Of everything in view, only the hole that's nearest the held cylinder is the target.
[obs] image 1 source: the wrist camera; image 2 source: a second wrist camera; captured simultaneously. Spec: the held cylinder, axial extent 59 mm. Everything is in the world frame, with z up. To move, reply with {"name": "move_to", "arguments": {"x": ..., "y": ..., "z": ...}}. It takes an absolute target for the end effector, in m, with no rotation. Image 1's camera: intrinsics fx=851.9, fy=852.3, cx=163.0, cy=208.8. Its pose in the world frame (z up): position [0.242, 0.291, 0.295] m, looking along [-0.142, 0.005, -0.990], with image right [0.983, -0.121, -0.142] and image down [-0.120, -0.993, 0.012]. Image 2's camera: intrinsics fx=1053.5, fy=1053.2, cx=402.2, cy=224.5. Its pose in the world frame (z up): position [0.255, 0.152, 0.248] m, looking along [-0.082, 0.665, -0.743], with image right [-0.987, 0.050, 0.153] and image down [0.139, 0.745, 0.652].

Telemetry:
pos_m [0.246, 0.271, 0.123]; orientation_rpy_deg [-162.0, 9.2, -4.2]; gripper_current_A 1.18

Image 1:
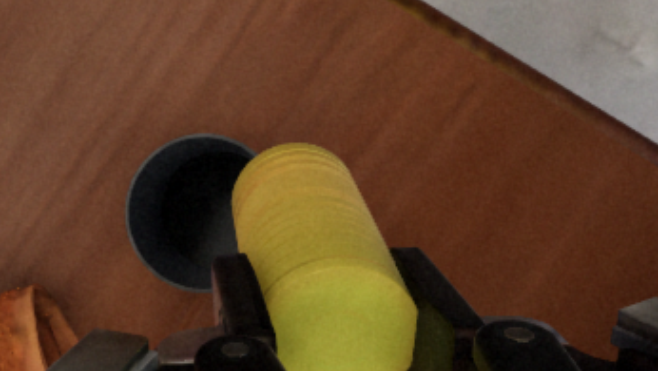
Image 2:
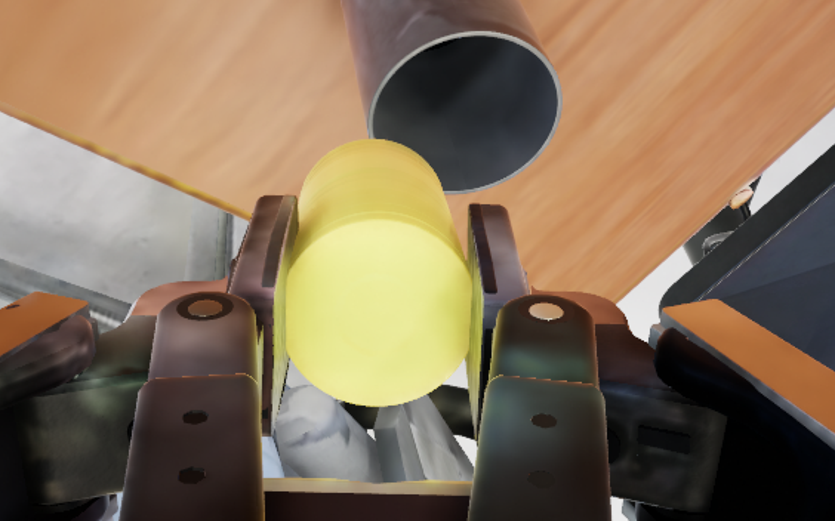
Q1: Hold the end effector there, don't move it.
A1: {"name": "move_to", "arguments": {"x": 0.246, "y": 0.271, "z": 0.123}}
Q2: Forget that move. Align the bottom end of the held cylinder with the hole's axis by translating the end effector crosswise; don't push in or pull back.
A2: {"name": "move_to", "arguments": {"x": 0.222, "y": 0.270, "z": 0.123}}
